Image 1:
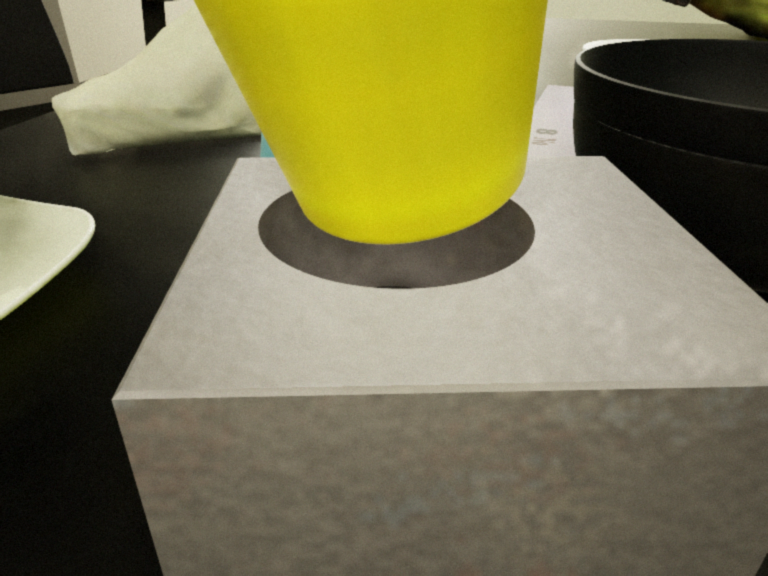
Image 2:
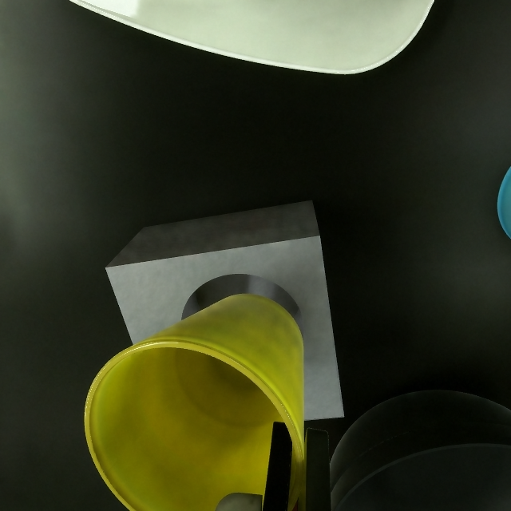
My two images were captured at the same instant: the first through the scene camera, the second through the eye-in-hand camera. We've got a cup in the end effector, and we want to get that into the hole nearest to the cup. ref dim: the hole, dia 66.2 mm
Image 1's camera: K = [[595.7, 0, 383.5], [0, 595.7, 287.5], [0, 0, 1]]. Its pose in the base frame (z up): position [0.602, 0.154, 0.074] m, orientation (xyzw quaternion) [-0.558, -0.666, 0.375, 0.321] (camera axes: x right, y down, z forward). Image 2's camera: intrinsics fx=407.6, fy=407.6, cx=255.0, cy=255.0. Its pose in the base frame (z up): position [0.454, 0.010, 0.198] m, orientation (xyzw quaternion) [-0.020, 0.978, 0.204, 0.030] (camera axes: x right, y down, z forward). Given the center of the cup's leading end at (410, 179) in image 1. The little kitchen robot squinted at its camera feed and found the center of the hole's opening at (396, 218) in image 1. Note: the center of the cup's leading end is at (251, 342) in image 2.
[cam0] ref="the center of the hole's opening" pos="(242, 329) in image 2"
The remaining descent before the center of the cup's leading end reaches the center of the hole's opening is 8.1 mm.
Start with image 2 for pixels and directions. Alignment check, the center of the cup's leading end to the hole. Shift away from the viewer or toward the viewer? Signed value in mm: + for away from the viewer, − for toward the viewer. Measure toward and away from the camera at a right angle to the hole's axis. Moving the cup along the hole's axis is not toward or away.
-2
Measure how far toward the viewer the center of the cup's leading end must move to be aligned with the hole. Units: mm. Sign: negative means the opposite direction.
2
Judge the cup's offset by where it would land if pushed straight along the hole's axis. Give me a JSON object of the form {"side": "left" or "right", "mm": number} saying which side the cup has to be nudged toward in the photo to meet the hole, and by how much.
{"side": "left", "mm": 6}
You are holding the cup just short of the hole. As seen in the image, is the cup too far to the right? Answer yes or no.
Yes
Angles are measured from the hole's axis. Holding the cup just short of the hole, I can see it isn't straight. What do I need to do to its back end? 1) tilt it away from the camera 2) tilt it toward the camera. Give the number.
1
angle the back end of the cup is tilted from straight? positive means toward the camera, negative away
+8°
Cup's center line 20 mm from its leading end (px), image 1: (397, 101)
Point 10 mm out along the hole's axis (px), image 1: (397, 179)
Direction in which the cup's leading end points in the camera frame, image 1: [0.18, 0.75, 0.64]
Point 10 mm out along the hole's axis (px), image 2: (240, 339)
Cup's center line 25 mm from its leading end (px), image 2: (237, 365)
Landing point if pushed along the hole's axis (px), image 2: (252, 333)
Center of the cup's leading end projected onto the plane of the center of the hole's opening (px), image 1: (409, 210)
